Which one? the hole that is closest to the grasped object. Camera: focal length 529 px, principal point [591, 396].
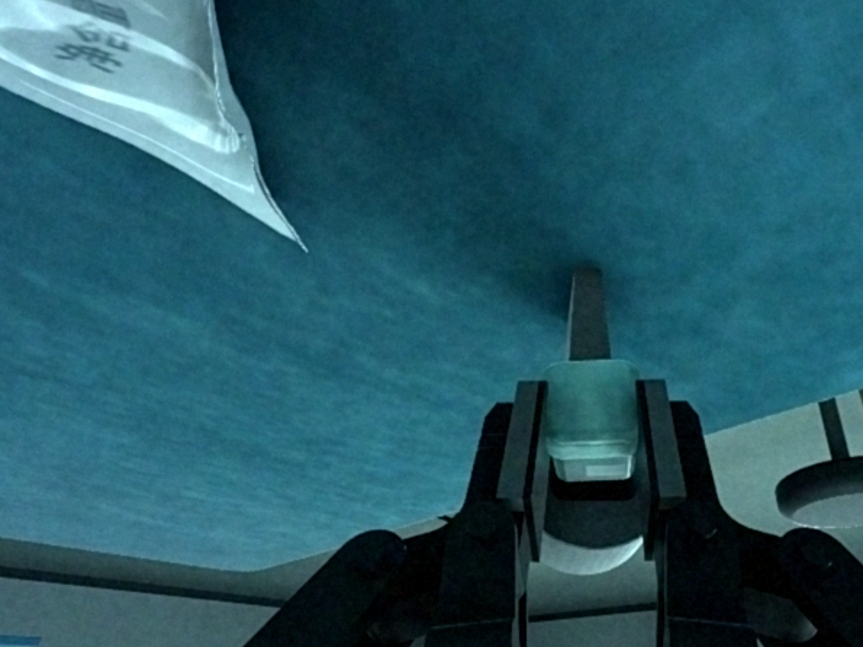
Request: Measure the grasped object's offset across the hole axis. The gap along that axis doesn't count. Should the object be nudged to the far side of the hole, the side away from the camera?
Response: No
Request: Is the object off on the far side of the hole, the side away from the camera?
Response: Yes
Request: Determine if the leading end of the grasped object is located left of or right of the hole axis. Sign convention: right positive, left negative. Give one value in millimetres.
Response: -1.1
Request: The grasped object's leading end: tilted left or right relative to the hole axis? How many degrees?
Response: 8° right
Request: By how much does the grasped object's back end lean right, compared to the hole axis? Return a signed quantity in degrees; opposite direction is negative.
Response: -8
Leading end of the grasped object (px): [594, 451]
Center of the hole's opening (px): [593, 465]
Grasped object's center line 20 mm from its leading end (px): [592, 420]
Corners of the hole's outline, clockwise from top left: [551, 431], [633, 433], [638, 500], [550, 499]
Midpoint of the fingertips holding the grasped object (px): [591, 426]
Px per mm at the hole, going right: 3.4
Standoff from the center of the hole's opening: 4.4 mm
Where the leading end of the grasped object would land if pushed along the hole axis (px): [592, 457]
